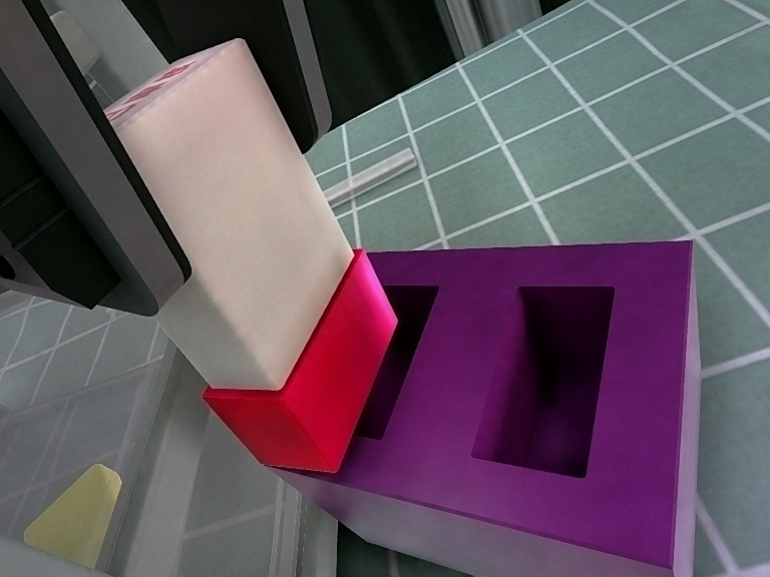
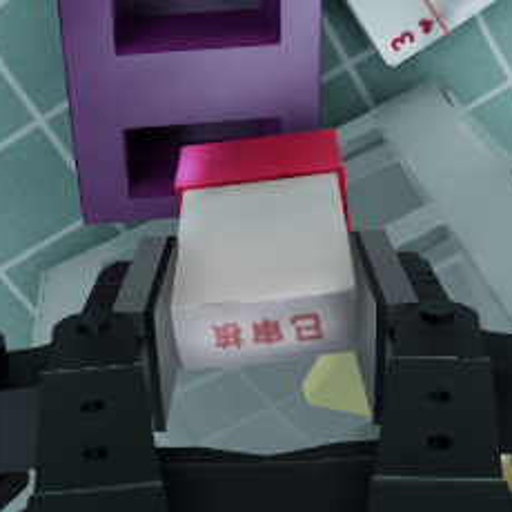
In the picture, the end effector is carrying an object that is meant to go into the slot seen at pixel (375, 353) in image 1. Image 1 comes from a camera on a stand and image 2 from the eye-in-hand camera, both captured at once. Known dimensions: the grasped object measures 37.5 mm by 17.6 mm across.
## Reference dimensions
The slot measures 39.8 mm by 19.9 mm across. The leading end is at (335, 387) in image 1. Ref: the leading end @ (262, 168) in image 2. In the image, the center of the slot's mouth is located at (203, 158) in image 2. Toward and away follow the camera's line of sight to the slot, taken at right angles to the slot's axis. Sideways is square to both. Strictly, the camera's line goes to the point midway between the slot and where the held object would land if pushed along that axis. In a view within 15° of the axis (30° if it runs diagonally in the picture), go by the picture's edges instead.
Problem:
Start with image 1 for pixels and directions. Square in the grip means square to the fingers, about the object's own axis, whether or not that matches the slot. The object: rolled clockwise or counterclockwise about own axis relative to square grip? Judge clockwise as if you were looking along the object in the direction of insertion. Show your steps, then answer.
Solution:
Across its leading end, its midline runs from (297, 469) to (365, 322)
Square in the fingers, that would run from (289, 468) to (372, 322)
So it's rolled about 6° counterclockwise
Answer: Counterclockwise

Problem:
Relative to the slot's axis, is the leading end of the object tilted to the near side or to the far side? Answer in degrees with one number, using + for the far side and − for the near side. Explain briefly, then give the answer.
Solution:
If it were straight, the object would be seen about 44° from end-on
It's seen about 48° from end-on
Its tail end leans 48 - 44 = 4° to the far side, so its leading end points to the near side
Answer: -4

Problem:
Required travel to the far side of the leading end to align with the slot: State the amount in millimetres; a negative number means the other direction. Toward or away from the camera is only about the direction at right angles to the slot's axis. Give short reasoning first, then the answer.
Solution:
Image 1: leading end at (335, 387), slot at (375, 353)
Image 2: leading end at (262, 168), slot at (203, 158)
Let g be the gap along the axis, d the offset away from image 1's camera, and s the offset to the right in image 1
s ≈ -11.4 mm
In image 1 it looks -0.4 mm out along the axis: 0.7 g + 0.72 d + 0.05 s = -0.4
In image 2 it looks 13.5 mm across the axis (right is positive): -0.67 d - 0.75 s = 13.5
Solving: g = 7.8 mm, d = -7.4 mm
Answer: 7.4

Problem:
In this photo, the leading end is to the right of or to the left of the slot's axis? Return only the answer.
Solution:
Left

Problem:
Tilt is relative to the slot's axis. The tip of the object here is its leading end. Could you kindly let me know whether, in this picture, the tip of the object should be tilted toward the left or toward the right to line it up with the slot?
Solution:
The tip should be tilted toward the right.

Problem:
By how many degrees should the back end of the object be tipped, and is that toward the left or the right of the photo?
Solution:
7°, toward the left.

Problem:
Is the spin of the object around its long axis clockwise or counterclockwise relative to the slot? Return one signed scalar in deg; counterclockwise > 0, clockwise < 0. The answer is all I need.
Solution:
7

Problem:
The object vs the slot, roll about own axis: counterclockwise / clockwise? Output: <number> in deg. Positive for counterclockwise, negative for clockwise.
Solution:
7
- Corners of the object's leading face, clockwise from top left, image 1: (332, 323), (399, 320), (338, 474), (259, 465)
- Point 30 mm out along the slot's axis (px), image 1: (308, 266)
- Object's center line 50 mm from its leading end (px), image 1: (201, 179)
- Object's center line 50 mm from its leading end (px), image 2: (265, 287)
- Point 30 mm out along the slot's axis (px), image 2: (216, 219)
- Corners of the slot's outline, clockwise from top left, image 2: (121, 129), (281, 116), (281, 186), (128, 199)
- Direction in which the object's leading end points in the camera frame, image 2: [-0.03, -0.39, 0.92]
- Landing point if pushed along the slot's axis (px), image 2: (257, 154)
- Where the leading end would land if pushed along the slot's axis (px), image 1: (352, 406)

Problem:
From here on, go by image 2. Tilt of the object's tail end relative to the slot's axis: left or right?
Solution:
Left

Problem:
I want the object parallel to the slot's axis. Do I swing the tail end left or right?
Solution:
Right
